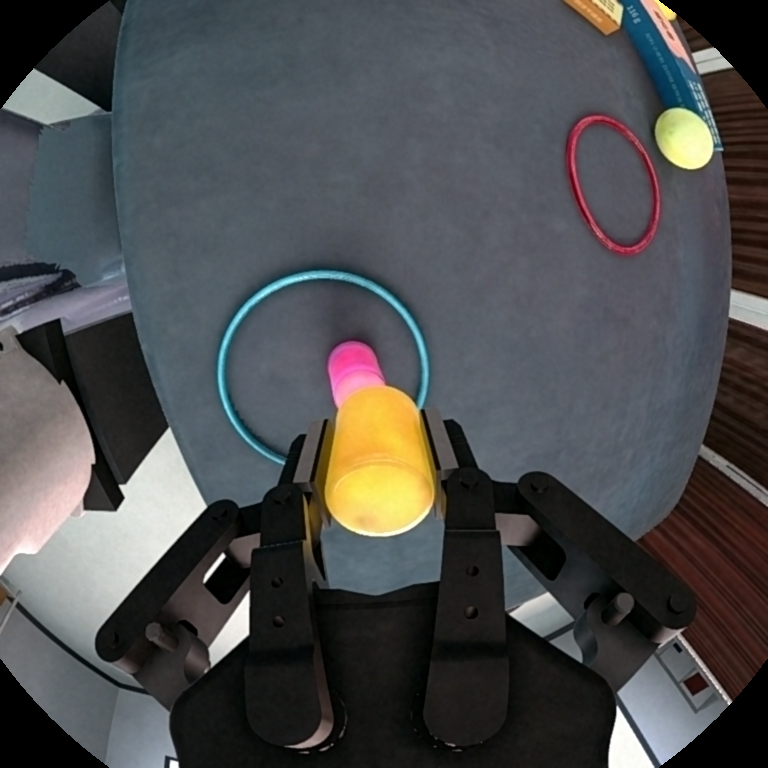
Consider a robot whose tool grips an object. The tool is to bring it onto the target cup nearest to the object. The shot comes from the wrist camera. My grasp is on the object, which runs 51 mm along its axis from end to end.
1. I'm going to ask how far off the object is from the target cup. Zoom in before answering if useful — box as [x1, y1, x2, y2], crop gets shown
[270, 300, 500, 530]
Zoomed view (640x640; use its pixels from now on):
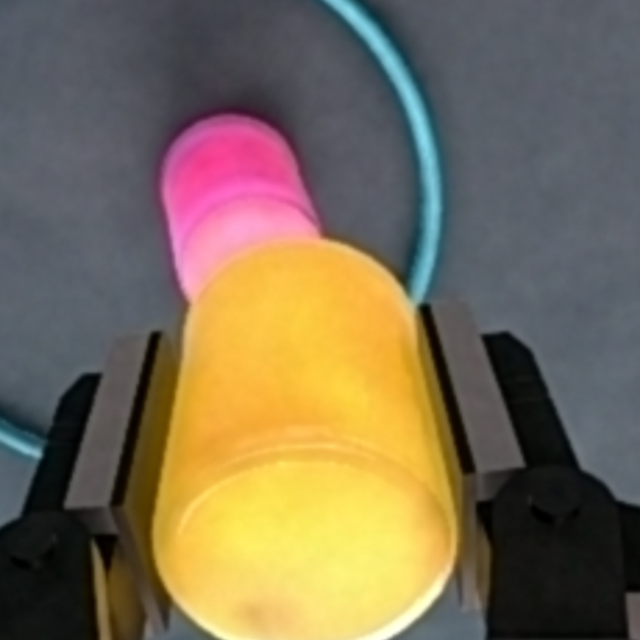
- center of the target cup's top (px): (254, 268)
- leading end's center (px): (301, 346)
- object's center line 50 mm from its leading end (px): (305, 555)
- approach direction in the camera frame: [-0.18, -0.35, 0.92]
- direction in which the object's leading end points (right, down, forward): [-0.02, -0.36, 0.93]
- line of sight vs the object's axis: 28°
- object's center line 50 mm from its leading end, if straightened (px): (373, 550)
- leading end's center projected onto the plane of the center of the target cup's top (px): (276, 276)

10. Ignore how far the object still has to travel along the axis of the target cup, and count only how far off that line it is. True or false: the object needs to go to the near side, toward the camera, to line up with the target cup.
True

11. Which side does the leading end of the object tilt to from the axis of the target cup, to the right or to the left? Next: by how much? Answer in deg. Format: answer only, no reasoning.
right, 9°

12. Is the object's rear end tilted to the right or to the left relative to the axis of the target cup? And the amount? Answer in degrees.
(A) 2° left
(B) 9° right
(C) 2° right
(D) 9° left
D
